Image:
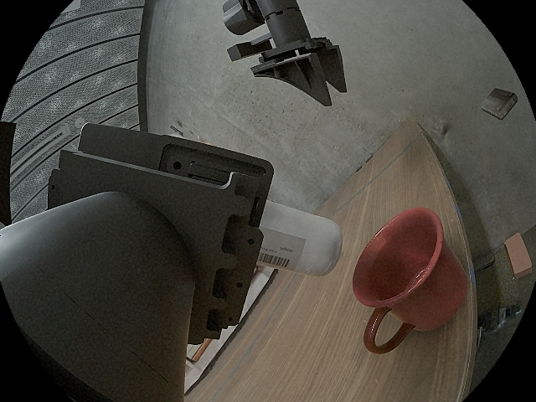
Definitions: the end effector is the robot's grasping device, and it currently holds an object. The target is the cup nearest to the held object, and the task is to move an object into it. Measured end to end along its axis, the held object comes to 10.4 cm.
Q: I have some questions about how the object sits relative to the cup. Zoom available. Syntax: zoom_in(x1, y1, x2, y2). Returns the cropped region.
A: zoom_in(210, 90, 510, 390)
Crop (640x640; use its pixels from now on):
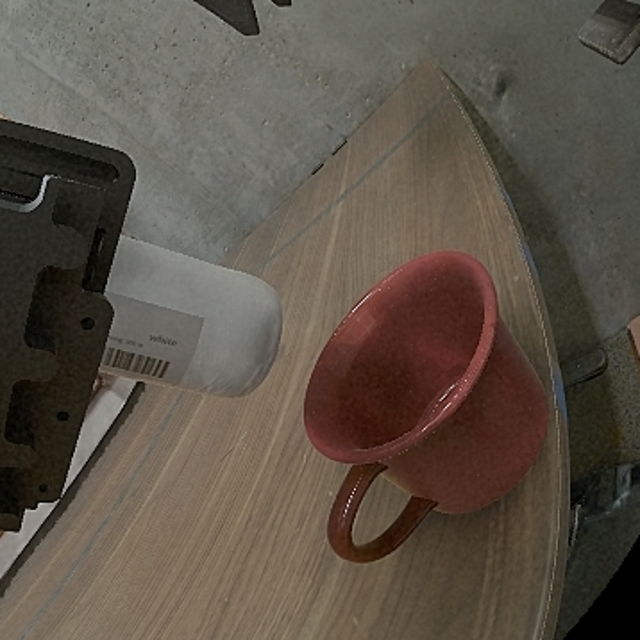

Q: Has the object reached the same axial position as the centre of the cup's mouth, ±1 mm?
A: no

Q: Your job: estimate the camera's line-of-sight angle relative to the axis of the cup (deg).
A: 55 degrees

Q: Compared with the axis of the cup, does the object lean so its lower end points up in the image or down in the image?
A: up

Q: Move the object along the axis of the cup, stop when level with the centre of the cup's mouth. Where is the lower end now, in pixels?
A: [320, 390]

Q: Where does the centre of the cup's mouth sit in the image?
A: [388, 346]

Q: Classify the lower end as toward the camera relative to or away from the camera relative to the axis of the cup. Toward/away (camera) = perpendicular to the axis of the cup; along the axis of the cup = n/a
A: away

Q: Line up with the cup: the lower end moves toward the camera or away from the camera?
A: toward

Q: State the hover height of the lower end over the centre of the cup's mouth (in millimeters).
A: 36.2 mm

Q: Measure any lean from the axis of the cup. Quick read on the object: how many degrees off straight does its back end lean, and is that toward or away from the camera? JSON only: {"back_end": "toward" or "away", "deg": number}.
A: {"back_end": "toward", "deg": 5}

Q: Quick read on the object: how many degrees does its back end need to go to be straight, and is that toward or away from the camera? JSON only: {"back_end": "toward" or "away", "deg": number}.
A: {"back_end": "away", "deg": 5}

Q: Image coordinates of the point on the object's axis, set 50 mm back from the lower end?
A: [139, 311]

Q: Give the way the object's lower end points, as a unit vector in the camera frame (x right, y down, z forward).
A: [0.96, 0.28, 0.00]

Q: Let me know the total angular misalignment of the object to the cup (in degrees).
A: 23 degrees
